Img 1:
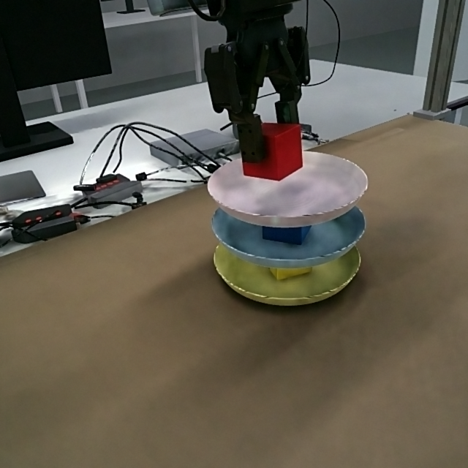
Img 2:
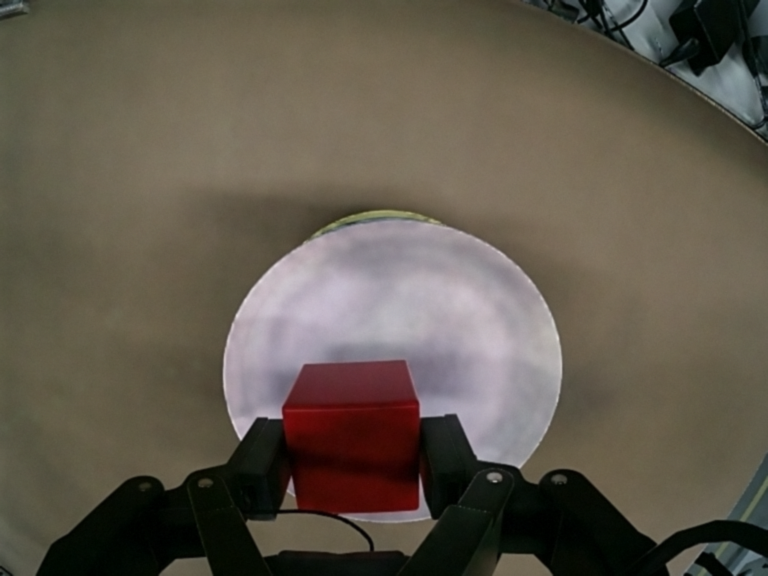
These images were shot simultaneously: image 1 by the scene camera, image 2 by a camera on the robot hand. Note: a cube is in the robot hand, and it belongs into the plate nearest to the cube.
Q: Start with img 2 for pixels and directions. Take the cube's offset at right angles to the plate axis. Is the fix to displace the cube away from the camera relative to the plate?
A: Yes

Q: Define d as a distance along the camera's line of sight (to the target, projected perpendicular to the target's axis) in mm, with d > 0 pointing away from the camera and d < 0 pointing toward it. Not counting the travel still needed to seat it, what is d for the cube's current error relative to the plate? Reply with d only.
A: -3.8

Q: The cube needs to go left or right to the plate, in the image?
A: Right

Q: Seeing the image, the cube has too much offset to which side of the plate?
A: The left

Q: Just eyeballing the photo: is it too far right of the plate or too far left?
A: It's too far left.

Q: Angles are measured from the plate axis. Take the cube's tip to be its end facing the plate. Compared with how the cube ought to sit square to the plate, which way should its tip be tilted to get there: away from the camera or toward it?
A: Toward it

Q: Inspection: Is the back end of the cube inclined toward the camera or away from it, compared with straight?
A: The back end is inclined 6° toward the camera.

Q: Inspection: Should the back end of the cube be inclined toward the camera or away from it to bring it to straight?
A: The back end should be inclined 6° away from the camera.
